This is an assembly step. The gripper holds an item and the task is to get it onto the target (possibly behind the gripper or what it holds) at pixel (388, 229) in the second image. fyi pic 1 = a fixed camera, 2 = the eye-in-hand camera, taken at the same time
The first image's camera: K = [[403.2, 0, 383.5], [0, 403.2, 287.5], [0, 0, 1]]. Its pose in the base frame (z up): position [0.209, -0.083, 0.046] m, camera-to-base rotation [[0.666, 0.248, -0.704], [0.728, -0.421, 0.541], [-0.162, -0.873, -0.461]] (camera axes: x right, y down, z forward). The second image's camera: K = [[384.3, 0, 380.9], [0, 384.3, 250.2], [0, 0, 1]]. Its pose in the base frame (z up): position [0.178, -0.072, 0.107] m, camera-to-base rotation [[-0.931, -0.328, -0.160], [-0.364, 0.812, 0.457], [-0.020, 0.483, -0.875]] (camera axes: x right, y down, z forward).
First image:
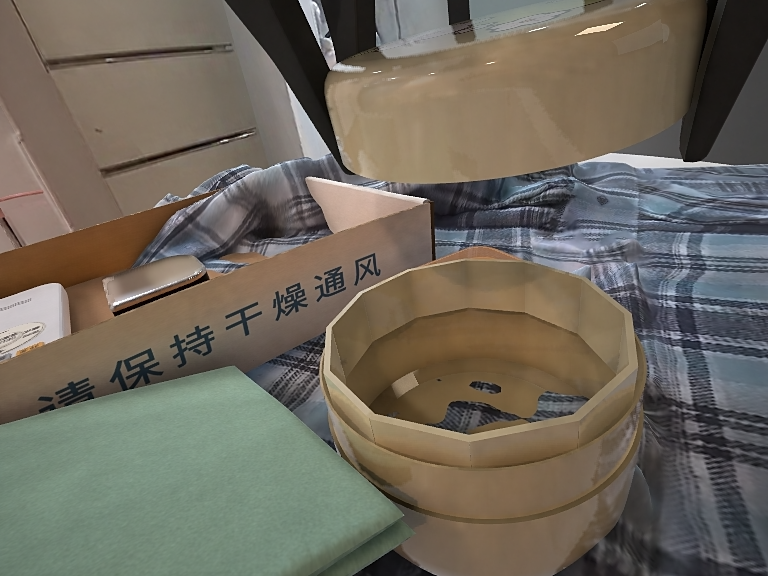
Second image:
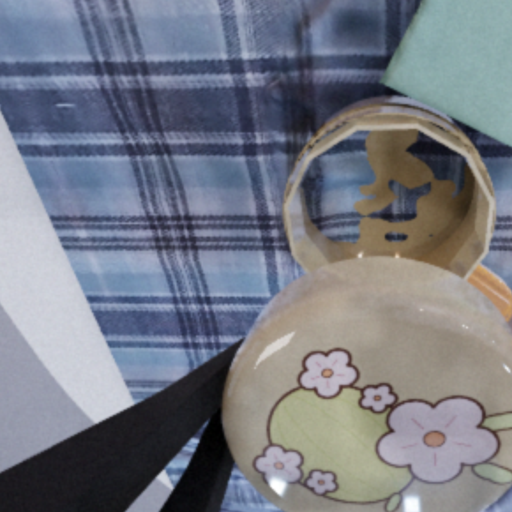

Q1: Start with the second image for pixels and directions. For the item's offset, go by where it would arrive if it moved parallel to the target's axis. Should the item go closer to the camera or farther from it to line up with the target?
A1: Closer

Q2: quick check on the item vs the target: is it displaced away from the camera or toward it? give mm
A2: away from the camera, 27.3 mm

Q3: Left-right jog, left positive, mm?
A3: -1.5 mm

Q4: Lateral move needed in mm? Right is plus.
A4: 1.5 mm

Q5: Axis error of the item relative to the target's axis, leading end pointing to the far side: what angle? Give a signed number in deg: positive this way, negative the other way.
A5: +7
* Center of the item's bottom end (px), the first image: (494, 119)
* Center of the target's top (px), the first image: (466, 321)
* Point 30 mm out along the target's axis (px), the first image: (456, 194)
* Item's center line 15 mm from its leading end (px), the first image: (490, 46)
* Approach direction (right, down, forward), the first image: [0.16, 0.87, 0.46]
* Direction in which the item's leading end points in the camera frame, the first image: [0.22, 0.81, 0.55]
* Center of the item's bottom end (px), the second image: (380, 383)
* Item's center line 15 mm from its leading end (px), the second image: (379, 427)
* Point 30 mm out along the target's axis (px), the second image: (388, 280)
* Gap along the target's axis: 39.6 mm
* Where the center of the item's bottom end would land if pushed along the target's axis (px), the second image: (383, 297)
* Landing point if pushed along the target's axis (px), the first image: (499, 269)

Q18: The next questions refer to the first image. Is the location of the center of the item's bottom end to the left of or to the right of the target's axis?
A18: Right

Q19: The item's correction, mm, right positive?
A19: -9.0 mm

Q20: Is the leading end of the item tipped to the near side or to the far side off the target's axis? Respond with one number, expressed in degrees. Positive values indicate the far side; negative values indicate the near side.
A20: +7

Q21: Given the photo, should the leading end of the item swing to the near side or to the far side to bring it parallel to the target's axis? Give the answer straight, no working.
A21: Near side
